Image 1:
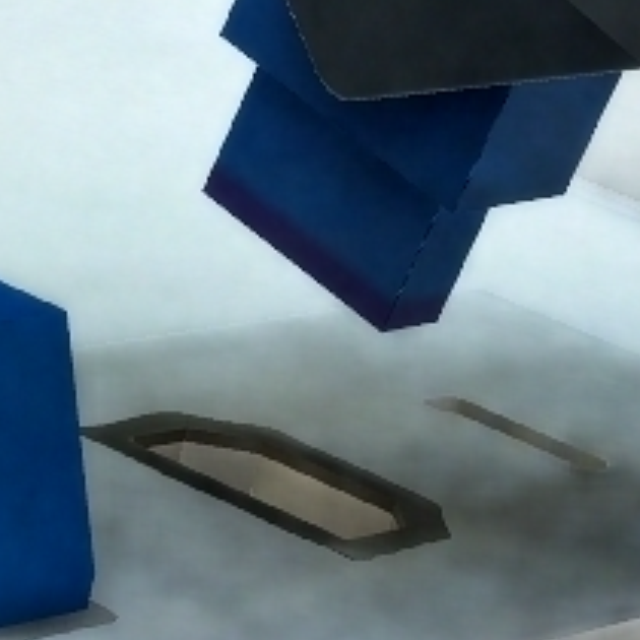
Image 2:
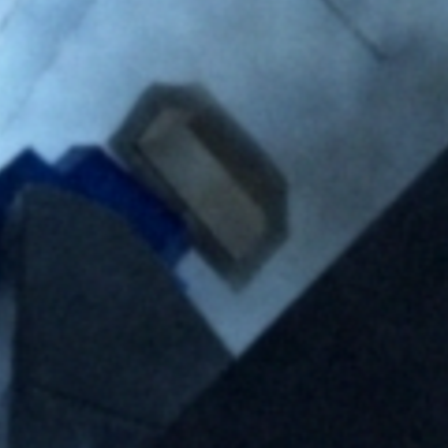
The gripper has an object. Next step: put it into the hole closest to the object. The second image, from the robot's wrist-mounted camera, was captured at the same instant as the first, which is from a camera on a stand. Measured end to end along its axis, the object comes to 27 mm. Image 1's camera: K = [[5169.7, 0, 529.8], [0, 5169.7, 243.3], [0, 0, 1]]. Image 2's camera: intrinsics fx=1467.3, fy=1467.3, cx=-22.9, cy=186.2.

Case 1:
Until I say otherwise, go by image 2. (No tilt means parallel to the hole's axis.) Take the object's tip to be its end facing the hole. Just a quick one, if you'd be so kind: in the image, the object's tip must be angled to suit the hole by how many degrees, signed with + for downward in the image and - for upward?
+14°

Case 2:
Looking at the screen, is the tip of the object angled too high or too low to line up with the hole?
Too high

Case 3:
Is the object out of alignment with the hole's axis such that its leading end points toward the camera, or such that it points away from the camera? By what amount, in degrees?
Away, 4°
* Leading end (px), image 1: (328, 254)
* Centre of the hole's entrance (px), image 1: (282, 479)
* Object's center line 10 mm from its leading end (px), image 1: (388, 121)
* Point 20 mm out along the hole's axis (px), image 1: (349, 185)
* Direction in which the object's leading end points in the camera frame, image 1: [-0.39, 0.83, 0.39]
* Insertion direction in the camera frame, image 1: [-0.22, 0.94, 0.25]
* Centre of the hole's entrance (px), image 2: (204, 175)
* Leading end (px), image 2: (123, 207)
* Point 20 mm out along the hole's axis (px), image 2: (98, 219)
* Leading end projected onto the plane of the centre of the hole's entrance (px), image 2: (202, 175)
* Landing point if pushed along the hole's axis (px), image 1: (277, 478)
